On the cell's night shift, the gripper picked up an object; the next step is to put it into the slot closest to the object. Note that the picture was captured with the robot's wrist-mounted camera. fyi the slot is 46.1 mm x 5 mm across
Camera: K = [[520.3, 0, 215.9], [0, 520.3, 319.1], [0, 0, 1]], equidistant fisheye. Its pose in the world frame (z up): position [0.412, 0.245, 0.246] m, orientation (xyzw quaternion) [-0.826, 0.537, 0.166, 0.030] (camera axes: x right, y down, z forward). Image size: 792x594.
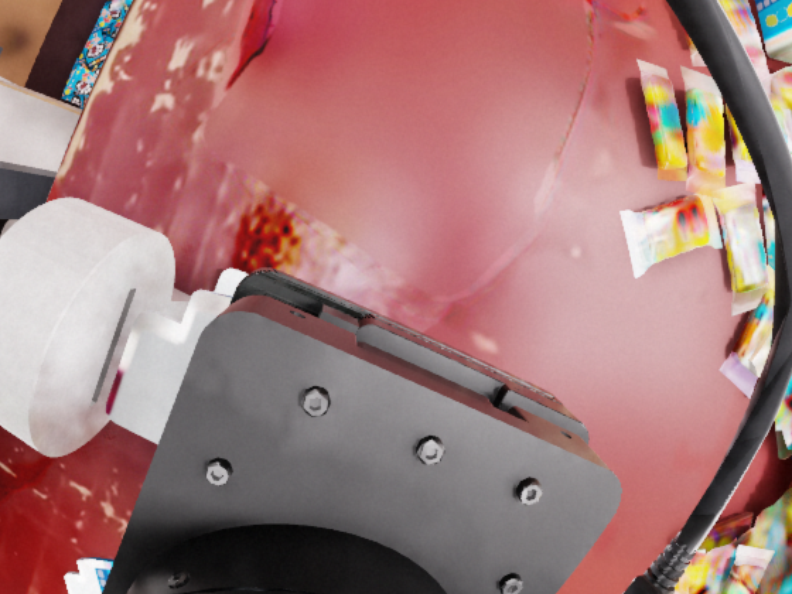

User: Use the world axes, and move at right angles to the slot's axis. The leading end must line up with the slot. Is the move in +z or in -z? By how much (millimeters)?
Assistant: 1.0 mm -z
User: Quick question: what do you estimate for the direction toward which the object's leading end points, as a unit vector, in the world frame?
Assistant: [-0.01, 0.99, 0.10]
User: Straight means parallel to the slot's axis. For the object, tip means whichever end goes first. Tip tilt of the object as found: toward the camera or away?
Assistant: As found, the tip is tilted 5.3° toward the camera.
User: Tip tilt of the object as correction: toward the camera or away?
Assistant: As correction, the tip should be tilted 5.3° away from the camera.
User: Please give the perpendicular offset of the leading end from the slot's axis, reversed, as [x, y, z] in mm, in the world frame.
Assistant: [2.5, 0.0, -1.0]
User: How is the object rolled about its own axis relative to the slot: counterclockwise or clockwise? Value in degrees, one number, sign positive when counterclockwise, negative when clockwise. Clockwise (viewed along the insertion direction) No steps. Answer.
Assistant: 1.8
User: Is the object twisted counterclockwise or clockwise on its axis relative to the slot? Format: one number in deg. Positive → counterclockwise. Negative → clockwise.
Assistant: 1.8
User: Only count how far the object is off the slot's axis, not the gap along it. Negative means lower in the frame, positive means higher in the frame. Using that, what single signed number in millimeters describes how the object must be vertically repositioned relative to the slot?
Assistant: +2.7 mm
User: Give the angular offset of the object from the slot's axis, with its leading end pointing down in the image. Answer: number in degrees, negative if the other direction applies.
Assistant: 2.7
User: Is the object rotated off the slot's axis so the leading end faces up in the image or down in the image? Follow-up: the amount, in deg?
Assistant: 2.7 deg down
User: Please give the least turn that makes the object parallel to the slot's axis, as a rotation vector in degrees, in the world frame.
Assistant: [-6, 0, 0]
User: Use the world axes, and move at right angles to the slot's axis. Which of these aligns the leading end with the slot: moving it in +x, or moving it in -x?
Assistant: +x
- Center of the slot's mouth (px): x=111, y=349
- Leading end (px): x=120, y=363
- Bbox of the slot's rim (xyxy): [89, 288, 136, 406]
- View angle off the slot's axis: 68.0 deg
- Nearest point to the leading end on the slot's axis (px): x=124, y=356
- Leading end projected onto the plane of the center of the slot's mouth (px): x=108, y=356
